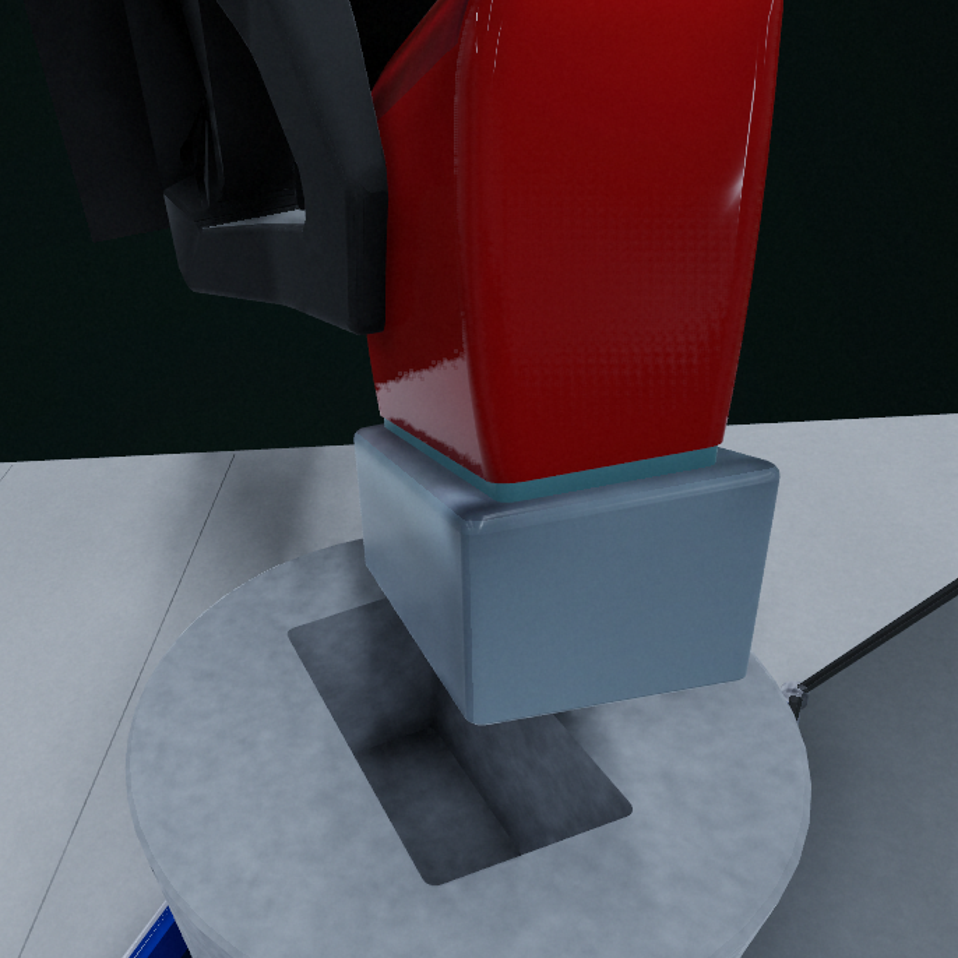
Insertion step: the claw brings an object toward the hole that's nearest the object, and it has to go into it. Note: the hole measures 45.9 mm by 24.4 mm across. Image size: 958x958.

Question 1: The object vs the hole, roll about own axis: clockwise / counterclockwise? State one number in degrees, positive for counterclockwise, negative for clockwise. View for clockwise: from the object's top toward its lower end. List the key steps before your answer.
Across its lower end, its midline runs from (404, 626) to (618, 588)
Matched to the hole, that would run from (411, 634) to (606, 582)
So it's rolled about 11° clockwise
So: -11
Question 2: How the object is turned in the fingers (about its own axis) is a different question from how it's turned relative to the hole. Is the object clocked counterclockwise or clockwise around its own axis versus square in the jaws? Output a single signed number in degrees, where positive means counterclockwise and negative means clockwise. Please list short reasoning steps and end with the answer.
Across its lower end, its midline runs from (404, 626) to (618, 588)
Square in the fingers, that would run from (403, 624) to (620, 590)
So it's rolled about 3° counterclockwise
So: 3
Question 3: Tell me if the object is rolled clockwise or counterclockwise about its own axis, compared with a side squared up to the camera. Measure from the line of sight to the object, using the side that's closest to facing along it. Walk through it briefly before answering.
Across its lower end, its midline runs from (404, 626) to (618, 588)
Square to the camera, that would run from (402, 611) to (630, 603)
So it's rolled about 20° counterclockwise
So: counterclockwise
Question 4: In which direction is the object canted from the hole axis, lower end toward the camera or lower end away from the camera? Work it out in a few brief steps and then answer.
If it were straight, the object would be seen about 51° from end-on
It's seen about 67° from end-on
Its top leans 67 - 51 = 16° away from the camera, so its lower end points toward the camera
So: toward
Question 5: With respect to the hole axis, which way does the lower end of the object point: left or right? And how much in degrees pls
right, 5 deg
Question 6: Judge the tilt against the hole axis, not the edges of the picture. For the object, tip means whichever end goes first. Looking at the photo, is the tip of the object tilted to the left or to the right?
To the right.
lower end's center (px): (511, 607)
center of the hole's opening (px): (433, 707)
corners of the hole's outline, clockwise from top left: (284, 630), (437, 580), (638, 812), (428, 889)
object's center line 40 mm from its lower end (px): (511, 168)
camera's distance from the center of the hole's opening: 9.8 cm
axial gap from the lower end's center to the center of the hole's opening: 15.9 mm
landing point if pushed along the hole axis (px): (499, 706)
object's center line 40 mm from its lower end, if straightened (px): (563, 173)
